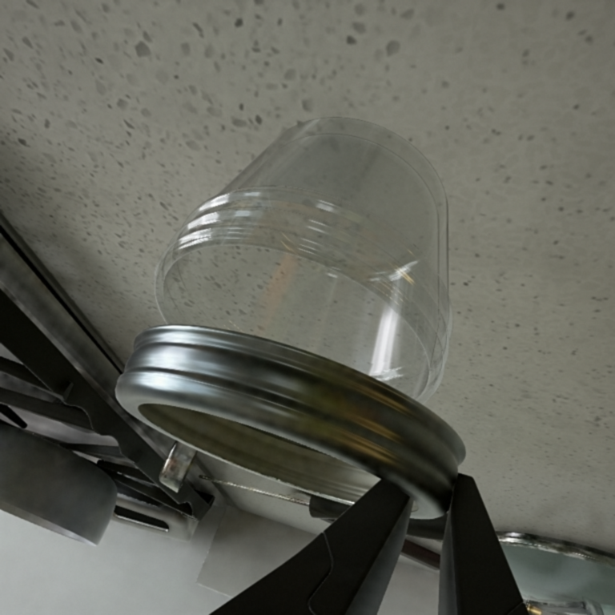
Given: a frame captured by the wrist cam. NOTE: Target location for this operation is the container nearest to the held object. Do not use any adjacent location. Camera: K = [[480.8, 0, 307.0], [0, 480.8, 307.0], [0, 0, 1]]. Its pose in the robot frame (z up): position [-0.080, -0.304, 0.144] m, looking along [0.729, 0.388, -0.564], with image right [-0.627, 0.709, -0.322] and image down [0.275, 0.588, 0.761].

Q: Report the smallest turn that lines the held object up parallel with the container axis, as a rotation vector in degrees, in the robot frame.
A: [6, -7, 0]
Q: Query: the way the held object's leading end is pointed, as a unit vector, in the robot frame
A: [-0.12, -0.11, -0.99]
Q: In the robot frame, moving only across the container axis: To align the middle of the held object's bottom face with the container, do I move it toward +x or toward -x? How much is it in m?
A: 0.0003 m -x
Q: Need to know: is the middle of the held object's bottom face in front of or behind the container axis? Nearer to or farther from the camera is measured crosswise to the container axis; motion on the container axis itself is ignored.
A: Behind
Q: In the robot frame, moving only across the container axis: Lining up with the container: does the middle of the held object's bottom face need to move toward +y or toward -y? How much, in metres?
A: 0.0087 m -y
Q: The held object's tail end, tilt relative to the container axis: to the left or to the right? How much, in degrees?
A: 2 deg right
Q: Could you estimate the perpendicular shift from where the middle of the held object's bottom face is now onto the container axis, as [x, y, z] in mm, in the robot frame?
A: [-0.3, -8.7, 0.0]
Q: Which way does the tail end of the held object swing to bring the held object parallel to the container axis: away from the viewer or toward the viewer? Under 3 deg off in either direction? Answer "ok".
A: Toward
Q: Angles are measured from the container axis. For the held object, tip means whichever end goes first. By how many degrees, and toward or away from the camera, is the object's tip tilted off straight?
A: 9 degrees, toward the camera.
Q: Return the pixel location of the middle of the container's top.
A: (288, 348)
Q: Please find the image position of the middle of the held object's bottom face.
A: (293, 407)
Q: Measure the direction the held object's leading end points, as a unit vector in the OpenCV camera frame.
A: [0.31, -0.84, 0.43]
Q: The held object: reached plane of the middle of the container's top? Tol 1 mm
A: No
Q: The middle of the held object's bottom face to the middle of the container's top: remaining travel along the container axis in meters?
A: 0.0135 m
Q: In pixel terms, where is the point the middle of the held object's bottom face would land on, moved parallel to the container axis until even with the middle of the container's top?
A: (309, 366)
